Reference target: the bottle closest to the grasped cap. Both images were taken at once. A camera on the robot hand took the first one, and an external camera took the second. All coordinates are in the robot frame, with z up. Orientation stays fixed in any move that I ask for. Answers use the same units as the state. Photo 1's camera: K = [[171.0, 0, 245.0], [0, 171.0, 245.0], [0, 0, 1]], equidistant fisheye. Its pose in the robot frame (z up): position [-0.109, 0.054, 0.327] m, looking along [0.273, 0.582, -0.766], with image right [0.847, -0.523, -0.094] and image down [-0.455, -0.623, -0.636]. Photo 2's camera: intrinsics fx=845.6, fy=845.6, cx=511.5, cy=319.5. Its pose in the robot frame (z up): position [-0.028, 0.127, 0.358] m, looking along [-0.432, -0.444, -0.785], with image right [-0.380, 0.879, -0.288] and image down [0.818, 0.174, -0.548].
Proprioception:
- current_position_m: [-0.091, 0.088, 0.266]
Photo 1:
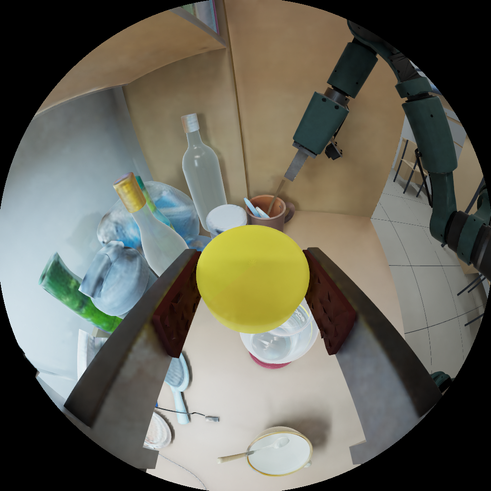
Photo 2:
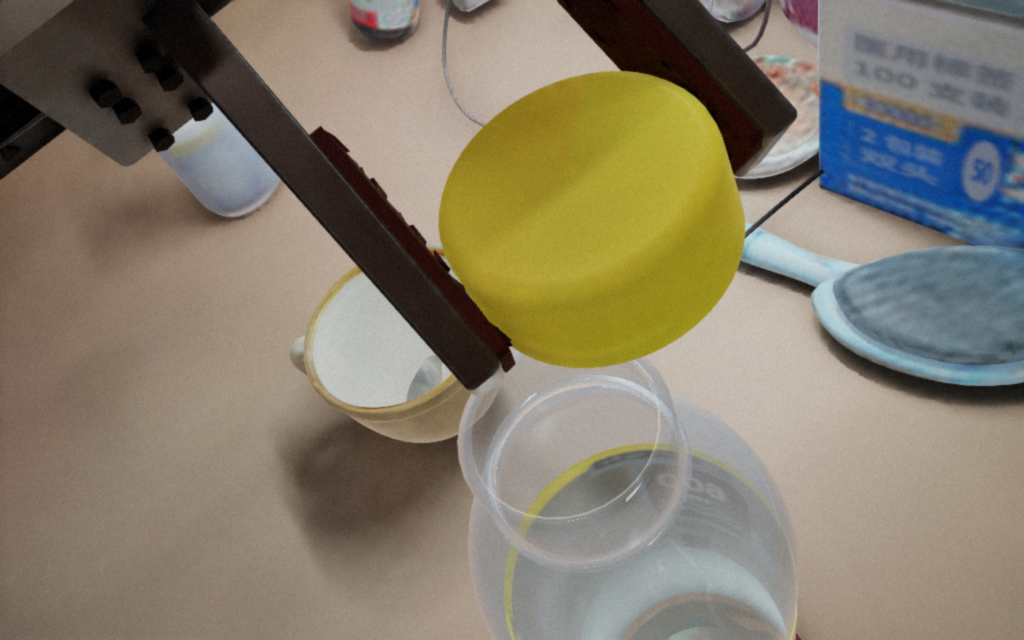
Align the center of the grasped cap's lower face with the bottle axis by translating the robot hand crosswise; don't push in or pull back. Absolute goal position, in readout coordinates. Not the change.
[-0.073, 0.081, 0.266]
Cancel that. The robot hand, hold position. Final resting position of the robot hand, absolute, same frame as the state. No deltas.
[-0.091, 0.088, 0.266]
